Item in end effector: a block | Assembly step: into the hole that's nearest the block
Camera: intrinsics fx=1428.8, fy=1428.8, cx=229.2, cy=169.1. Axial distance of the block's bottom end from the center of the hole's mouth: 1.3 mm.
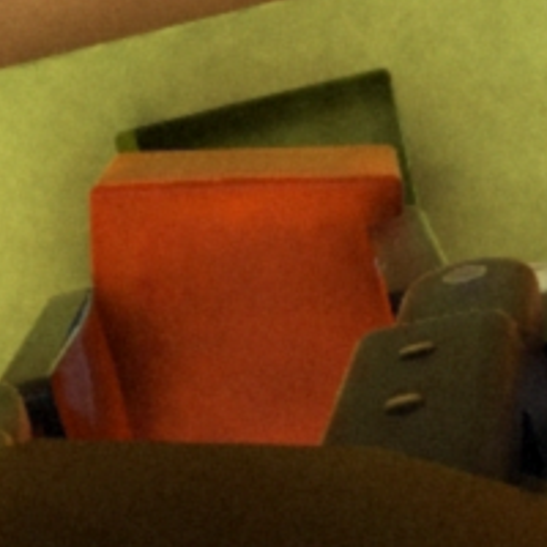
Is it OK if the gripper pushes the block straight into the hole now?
No. Roll the block 12° anticlockwise, as seen from its tail end. Move the block 3.2 mm to the right and 6.1 mm toward the top of the picture. Then push it straight in.

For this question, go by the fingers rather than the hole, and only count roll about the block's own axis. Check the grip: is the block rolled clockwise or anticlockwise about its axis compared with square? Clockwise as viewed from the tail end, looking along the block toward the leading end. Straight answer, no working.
Clockwise
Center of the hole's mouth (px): (281, 235)
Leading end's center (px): (257, 282)
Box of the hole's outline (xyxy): [111, 66, 451, 398]
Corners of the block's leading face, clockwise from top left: (112, 150), (395, 143), (399, 411), (123, 415)
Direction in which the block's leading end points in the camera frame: [0.05, -0.15, 0.99]
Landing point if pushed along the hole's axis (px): (257, 280)
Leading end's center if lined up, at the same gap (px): (280, 237)
